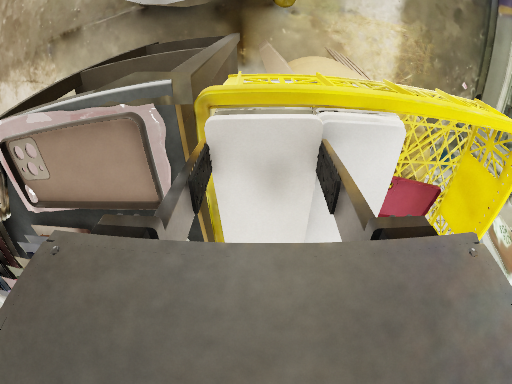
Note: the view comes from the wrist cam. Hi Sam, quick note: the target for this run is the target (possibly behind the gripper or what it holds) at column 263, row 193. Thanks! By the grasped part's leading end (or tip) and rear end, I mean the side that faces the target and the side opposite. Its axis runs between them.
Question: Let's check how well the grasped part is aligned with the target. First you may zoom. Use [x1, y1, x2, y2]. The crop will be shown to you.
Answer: [110, 20, 390, 300]
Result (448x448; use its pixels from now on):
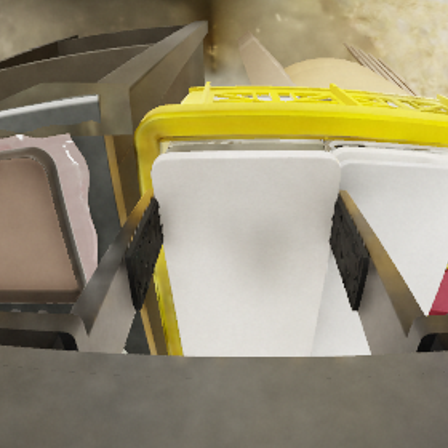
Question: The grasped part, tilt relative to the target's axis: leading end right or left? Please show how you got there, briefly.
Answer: Leading end at (246,295)
10 mm back along its center line: (246,310)
If it were straight, that would be at (247,309)
The difference has a component of 0.7 px left
At about 2.06 px/mm, that's 0.7 / 2.06 = 0.3 mm
Its rear end leans asin(0.3 / 10) = 2° that way, so its leading end points right
=> Right
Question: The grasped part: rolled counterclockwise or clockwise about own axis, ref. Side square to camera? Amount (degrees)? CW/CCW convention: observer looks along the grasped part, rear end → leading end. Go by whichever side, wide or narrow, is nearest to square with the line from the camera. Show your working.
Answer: Across its leading end, its midline runs from (174,295) to (319,295)
Square to the camera, that would run from (174,295) to (319,295)
So it's rolled about 0°
=> 0 deg
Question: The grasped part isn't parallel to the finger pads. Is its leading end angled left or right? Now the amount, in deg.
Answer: Unclear from this view: somewhere between 16 deg left and 15 deg right. I'd look again from closer, or from another side.
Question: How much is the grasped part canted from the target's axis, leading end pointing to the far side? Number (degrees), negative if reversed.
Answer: -4
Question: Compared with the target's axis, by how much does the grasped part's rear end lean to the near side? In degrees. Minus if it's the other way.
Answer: -4
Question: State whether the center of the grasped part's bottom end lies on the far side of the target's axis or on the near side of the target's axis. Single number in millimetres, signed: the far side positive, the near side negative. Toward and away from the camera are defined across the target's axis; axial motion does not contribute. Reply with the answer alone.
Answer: -1.6
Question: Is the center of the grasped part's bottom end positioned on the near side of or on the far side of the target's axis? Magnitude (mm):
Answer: Near side, 1.6 mm
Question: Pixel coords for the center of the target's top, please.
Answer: (246,277)
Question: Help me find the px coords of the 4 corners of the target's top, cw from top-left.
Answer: (162,143), (329,142), (299,363), (190,365)
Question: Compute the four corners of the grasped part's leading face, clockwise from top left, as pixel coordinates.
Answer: (149,152), (340,151), (303,379), (190,379)
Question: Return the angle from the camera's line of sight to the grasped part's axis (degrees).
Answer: 46 deg
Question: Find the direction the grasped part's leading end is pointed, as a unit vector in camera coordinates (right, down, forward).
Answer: [0.02, -0.68, 0.73]
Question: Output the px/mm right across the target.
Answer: 1.9
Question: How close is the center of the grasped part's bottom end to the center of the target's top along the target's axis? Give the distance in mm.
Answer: 16.9 mm
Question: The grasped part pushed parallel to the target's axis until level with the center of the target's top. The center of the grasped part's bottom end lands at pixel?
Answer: (245,274)
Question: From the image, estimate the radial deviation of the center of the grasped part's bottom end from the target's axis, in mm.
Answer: 1.6 mm
